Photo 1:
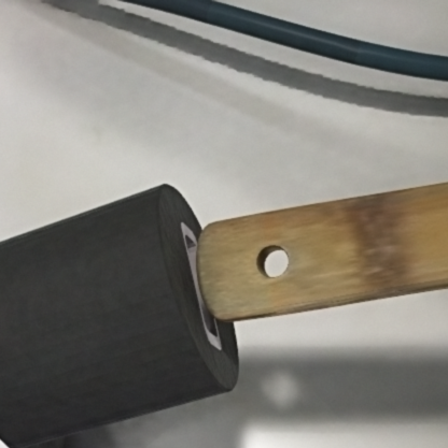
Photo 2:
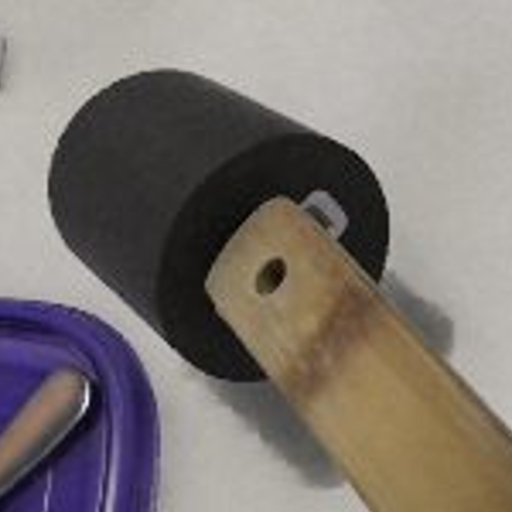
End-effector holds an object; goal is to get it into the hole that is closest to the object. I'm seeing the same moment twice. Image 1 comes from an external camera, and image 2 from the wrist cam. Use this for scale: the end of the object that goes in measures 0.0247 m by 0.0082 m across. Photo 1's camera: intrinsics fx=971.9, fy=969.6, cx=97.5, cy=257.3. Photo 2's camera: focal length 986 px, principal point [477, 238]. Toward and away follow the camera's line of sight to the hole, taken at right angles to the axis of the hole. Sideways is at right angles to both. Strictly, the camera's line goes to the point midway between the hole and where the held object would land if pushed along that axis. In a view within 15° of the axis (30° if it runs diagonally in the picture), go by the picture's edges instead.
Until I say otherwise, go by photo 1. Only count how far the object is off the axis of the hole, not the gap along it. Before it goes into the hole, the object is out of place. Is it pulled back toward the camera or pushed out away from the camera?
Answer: Pulled back
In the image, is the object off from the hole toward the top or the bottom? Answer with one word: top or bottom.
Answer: top
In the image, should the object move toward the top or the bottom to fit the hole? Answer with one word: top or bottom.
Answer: bottom
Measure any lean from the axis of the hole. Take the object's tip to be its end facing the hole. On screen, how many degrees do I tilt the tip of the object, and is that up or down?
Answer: 8°, down
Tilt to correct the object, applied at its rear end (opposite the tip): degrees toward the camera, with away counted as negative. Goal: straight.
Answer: -3°
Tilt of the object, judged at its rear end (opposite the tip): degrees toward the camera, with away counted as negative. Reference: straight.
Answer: 3°
